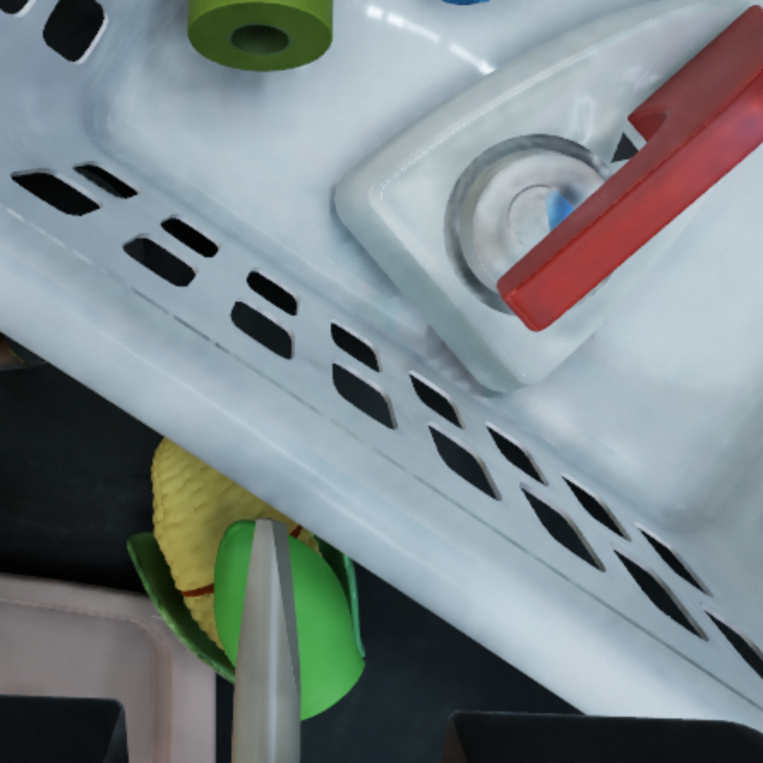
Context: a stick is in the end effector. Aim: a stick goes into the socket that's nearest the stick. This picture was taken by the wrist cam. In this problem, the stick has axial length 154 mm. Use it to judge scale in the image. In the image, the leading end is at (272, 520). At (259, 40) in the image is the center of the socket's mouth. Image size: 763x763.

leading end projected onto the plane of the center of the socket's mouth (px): (285, 40)
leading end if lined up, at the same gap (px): (244, 519)
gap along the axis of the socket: 103.9 mm
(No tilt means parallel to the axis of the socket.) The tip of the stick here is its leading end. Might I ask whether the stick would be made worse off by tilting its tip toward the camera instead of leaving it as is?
No
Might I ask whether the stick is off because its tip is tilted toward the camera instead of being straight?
No
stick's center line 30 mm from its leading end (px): (267, 688)
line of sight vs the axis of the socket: 63 degrees
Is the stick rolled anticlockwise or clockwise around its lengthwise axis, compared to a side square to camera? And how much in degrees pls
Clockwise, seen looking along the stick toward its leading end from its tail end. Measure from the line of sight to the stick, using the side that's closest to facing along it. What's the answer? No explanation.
anticlockwise, 15 degrees
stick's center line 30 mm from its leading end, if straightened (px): (267, 680)
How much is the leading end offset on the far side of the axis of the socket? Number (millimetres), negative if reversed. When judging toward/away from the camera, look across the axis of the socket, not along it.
-0.1
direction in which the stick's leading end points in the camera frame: [0.03, -0.92, 0.38]
